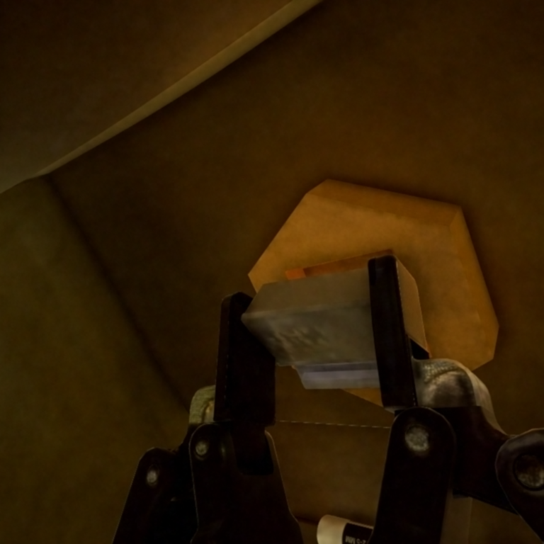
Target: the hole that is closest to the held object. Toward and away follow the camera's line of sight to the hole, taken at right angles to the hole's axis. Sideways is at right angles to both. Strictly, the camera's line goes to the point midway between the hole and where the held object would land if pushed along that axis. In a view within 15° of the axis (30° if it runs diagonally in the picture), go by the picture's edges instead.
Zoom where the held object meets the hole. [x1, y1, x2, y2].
[230, 160, 490, 420]
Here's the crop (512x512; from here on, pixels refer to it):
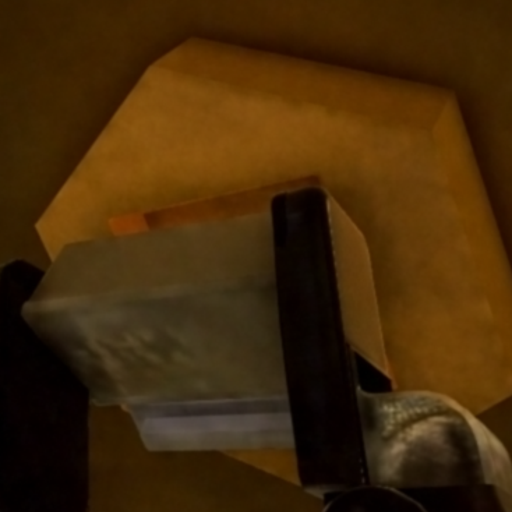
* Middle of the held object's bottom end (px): [219, 327]
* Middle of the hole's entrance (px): [245, 299]
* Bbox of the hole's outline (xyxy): [107, 171, 398, 400]
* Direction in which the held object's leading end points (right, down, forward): [0.33, -0.53, 0.78]
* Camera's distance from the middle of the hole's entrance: 15.9 cm
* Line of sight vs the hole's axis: 38.5°
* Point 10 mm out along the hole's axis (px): [225, 328]
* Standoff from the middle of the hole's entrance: 0.0168 m
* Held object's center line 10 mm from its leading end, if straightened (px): [195, 360]
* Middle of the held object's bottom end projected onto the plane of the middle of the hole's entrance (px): [253, 278]

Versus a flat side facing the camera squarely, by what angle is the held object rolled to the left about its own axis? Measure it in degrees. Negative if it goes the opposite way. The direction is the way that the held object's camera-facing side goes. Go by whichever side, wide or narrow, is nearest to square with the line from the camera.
31.0

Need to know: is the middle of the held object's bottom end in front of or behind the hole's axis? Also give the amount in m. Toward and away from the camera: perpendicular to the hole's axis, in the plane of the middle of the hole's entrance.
In front, 0.0054 m

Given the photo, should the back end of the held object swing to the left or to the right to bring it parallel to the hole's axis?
Left

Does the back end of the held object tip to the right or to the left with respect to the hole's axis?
Right

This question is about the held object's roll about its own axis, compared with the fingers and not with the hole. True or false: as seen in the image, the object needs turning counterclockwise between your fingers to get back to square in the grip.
True

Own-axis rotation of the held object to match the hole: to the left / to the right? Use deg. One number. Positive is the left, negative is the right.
6.5

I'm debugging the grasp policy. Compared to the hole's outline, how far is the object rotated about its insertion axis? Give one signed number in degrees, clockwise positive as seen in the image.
6.5°
